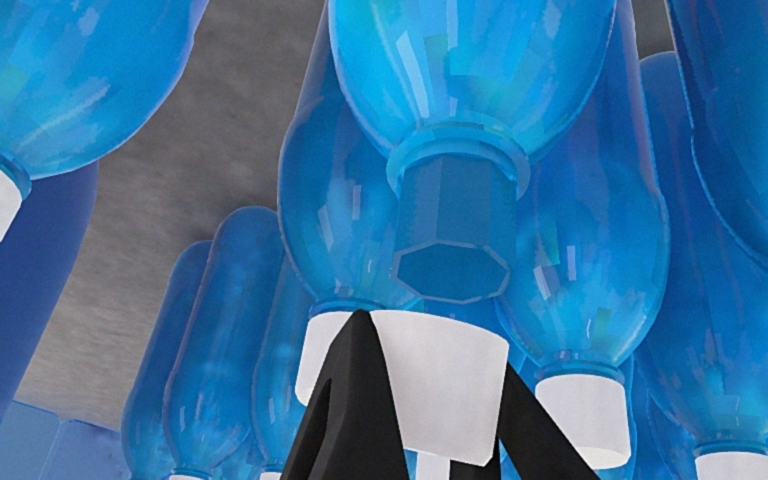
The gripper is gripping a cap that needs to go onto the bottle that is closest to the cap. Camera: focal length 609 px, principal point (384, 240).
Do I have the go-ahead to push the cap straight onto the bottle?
No. Tilt the cap's rear end 6.7° to the right and 13.3° nearer to the camera, pivoting on its leading end. Move the cap 2.3 mm to the right and 13.1 mm nearer to the camera. Then push it straight on.
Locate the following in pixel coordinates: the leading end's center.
(435, 332)
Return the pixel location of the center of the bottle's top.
(450, 274)
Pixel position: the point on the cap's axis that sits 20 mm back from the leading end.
(416, 428)
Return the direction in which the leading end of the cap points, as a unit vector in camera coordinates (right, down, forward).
[0.22, -0.92, 0.32]
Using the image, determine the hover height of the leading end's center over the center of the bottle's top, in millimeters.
6.7 mm
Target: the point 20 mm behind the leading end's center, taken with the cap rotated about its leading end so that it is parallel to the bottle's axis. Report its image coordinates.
(428, 426)
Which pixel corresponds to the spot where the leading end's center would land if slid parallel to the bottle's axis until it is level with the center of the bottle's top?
(437, 303)
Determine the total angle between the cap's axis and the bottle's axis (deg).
14.9°
